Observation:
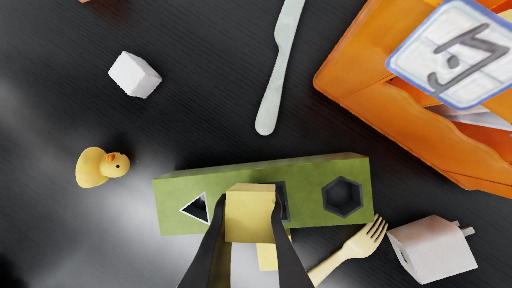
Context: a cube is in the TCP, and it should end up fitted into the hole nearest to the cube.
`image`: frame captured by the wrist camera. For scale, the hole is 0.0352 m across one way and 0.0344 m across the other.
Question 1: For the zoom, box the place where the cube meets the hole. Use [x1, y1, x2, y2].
[170, 130, 290, 250]
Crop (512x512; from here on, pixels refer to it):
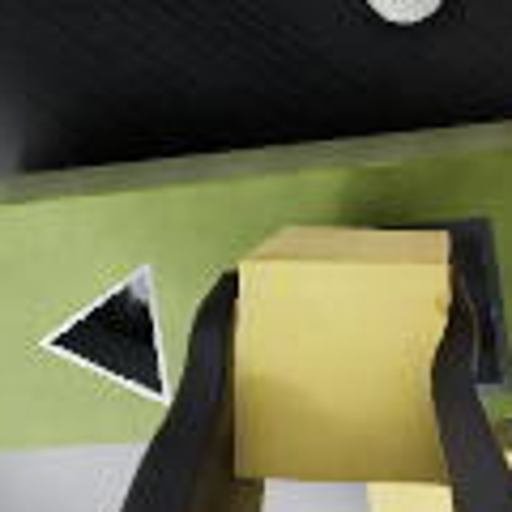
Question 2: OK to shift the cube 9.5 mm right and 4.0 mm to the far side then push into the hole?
No. Tilt the cube's rear end 8 degrees to the far side, pivoting on its leading end. Turn it 7 degrees counterclockwise, as seen from its rear end. Then make that move, and guide it straight in.
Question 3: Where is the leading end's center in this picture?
(366, 311)
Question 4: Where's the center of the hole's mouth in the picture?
(412, 313)
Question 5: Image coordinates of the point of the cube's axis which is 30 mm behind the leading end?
(347, 362)
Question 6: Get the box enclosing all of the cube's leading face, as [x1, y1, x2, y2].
[281, 225, 452, 401]
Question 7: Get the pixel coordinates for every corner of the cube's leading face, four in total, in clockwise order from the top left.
(285, 225), (452, 230), (451, 401), (281, 392)
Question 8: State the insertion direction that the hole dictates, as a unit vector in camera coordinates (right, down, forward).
[0.10, -0.07, 0.99]
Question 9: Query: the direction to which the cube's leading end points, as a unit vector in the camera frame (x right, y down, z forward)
[0.10, 0.08, 0.99]
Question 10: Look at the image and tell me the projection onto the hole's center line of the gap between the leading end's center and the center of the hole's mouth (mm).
12.6 mm
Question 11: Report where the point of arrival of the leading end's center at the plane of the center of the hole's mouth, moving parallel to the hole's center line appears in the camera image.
(372, 287)
